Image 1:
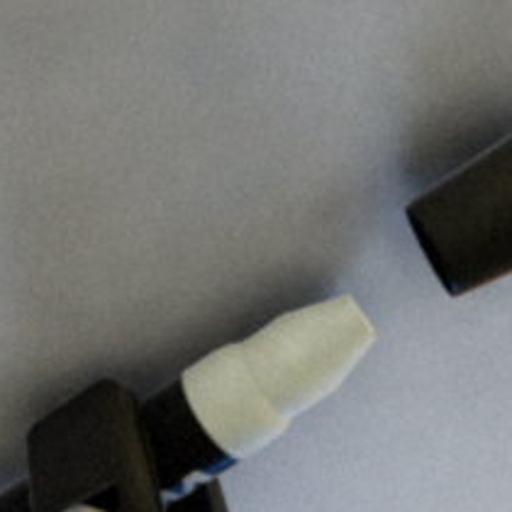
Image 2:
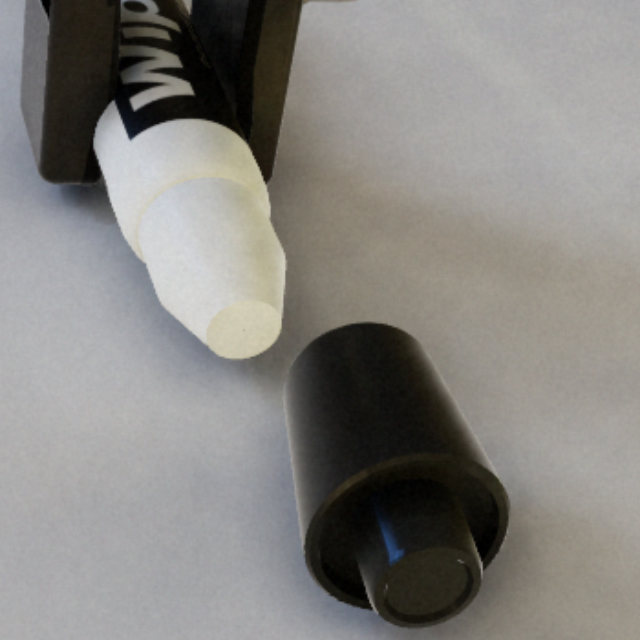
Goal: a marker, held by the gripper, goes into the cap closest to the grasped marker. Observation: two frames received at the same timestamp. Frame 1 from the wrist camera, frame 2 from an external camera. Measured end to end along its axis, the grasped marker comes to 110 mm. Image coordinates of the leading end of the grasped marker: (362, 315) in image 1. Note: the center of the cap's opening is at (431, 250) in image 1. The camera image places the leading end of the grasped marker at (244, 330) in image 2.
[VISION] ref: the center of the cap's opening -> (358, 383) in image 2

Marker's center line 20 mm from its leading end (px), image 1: (257, 386)
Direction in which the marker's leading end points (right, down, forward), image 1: [0.81, -0.57, -0.13]
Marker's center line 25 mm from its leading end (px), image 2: (191, 197)
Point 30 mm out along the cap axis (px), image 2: (307, 231)
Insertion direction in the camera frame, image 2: [0.35, 0.58, -0.74]
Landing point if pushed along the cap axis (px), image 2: (262, 404)
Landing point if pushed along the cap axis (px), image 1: (436, 276)
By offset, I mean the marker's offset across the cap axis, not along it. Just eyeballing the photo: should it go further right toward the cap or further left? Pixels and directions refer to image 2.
It should go further right.
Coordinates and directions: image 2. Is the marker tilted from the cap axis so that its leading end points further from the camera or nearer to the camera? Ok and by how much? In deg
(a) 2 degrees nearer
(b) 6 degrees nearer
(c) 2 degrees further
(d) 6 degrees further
d
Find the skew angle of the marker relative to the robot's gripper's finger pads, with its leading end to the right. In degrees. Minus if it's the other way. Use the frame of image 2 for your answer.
0
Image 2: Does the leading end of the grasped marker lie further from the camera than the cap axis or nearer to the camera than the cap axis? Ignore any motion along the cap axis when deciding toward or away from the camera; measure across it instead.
Nearer
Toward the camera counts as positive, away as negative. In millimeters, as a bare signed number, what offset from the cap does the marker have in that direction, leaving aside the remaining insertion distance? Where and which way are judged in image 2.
0.8
